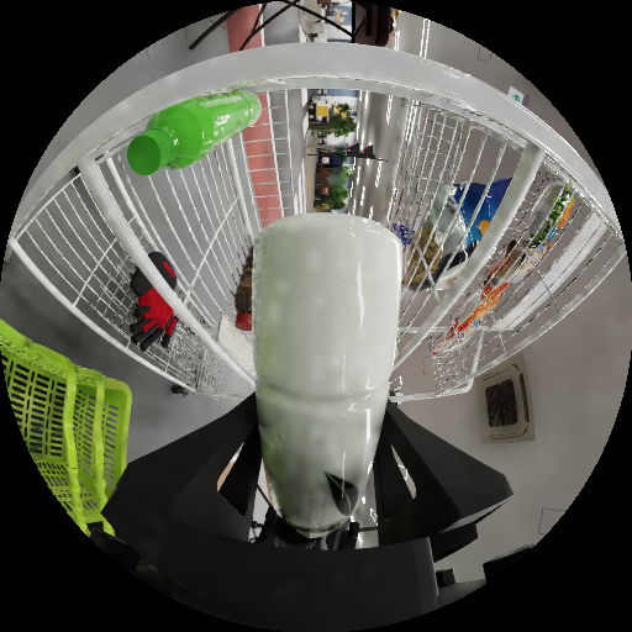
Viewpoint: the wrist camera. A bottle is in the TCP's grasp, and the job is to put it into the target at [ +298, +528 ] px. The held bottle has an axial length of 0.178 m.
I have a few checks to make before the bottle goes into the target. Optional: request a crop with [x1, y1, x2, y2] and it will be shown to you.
[240, 400, 410, 570]
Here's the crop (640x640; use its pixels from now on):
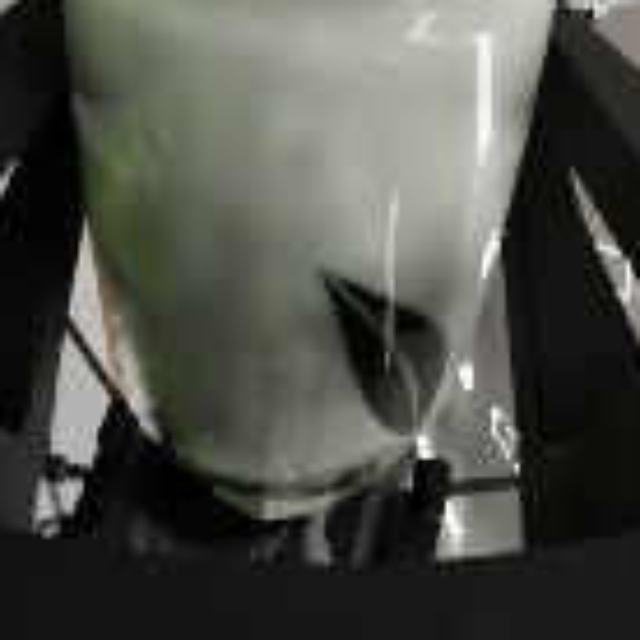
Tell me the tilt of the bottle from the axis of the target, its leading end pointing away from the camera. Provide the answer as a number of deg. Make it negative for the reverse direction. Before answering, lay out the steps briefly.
If it were straight, the bottle would be seen about 31° from end-on
It's seen about 27° from end-on
Its rear end leans 31 - 27 = 4° closer to the camera, so its leading end points farther from the camera
Answer: +4
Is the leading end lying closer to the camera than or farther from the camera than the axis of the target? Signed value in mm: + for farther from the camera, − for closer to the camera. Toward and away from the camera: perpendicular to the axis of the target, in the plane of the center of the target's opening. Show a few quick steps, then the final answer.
Leading end at [276, 464], target at [220, 482]
Gap along the axis ≈ 6.9 mm
Pushed straight in, it lands at [275, 480]
Its miss has a component of 3.9 px farther from the camera
Scale that way ≈ 3.91 px/mm
Offset = 3.9 / 3.91 = 1.0 mm
Answer: +1.0
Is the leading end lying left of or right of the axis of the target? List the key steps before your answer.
Leading end at [276, 464], target at [220, 482]
Gap along the axis ≈ 6.9 mm
Pushed straight in, it lands at [275, 480]
Its miss has a component of 55.0 px right
Scale that way ≈ 5.29 px/mm
Offset = 55.0 / 5.29 = 10.4 mm
Answer: Right
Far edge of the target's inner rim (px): [223, 429]
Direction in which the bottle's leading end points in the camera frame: [-0.04, 0.99, 0.16]
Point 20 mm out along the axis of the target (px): [219, 433]
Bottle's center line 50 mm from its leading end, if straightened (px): [286, 309]
